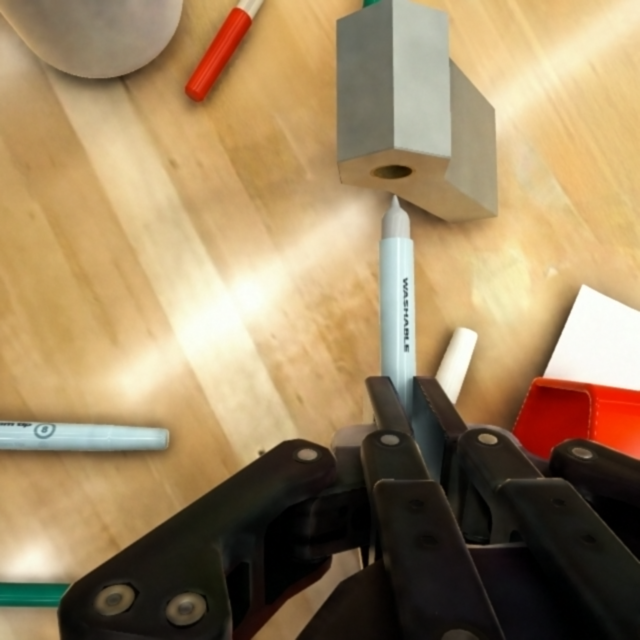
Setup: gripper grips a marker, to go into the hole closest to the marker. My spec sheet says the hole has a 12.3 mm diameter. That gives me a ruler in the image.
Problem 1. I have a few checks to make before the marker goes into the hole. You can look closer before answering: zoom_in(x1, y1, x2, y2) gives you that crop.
zoom_in(270, 100, 520, 350)
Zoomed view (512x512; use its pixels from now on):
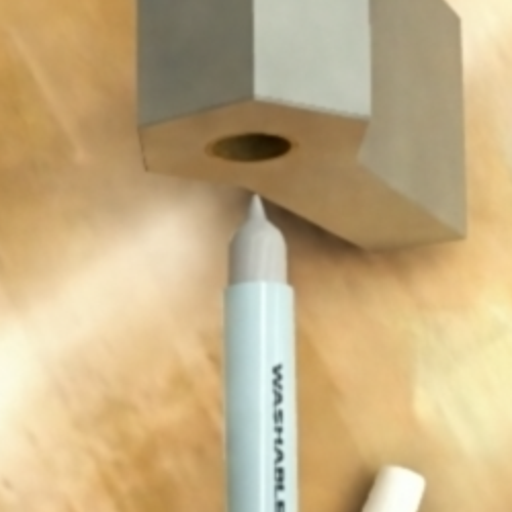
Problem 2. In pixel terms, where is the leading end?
(255, 195)
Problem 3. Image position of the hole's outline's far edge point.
(251, 161)
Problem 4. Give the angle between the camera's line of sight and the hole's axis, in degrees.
70°
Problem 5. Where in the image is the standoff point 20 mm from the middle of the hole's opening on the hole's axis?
(252, 275)
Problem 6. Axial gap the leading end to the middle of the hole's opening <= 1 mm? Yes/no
No
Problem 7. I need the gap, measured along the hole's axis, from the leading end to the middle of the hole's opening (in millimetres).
9 mm
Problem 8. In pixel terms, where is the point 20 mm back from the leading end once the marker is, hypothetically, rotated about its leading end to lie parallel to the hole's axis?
(257, 326)
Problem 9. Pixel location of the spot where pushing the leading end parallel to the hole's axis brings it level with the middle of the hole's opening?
(254, 138)
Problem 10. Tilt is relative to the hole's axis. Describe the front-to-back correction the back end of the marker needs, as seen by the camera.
Leaning away from the camera
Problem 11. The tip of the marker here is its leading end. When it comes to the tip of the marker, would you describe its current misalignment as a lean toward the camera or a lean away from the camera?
Away
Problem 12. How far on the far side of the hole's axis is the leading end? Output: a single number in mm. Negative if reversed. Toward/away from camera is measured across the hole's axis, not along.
-4
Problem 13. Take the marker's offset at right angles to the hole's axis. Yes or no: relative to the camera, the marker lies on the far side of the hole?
No
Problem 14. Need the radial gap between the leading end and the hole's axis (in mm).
4 mm
